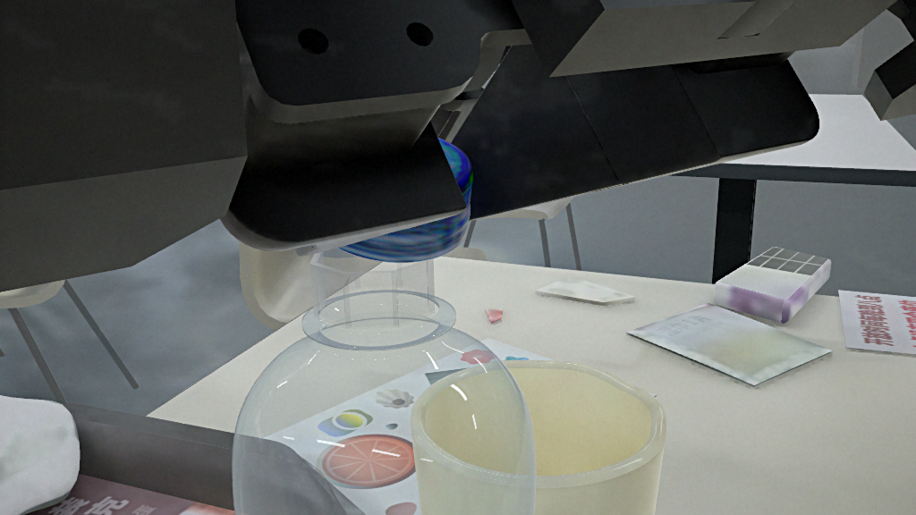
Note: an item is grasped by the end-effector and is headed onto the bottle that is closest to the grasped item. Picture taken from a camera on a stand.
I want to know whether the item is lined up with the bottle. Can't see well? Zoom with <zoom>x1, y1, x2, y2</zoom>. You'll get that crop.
<zoom>250, 40, 580, 370</zoom>
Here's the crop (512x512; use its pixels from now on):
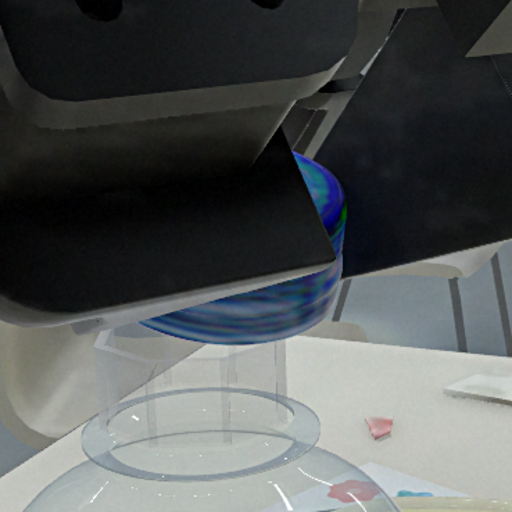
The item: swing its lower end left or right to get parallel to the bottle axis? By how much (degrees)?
right, 7°
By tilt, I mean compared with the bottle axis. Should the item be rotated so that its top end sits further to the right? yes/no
no
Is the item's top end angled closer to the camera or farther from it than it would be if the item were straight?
It's angled closer to the camera.
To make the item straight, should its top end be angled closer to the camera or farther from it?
It should be angled farther from the camera.
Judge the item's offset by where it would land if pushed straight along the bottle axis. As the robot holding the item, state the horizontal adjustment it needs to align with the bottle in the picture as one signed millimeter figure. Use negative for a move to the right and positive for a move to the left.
+4.0 mm
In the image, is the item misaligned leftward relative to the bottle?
No
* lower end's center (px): [218, 283]
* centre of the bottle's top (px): [191, 332]
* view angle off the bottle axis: 73°
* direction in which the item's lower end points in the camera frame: [-0.13, 0.85, 0.52]
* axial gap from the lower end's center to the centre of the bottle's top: 6.8 mm
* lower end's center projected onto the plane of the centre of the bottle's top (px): [220, 331]
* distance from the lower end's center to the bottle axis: 4.0 mm
